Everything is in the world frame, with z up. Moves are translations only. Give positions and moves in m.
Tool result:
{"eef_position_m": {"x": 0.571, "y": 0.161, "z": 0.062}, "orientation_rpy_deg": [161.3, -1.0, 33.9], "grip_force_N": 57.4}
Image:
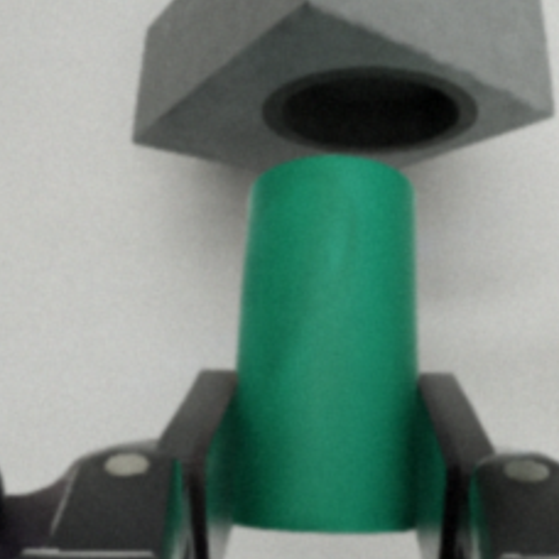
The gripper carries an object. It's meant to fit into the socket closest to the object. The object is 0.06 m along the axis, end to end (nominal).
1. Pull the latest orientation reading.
[161.3, -1.0, 33.9]

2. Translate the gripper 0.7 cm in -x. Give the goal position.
{"x": 0.564, "y": 0.161, "z": 0.062}
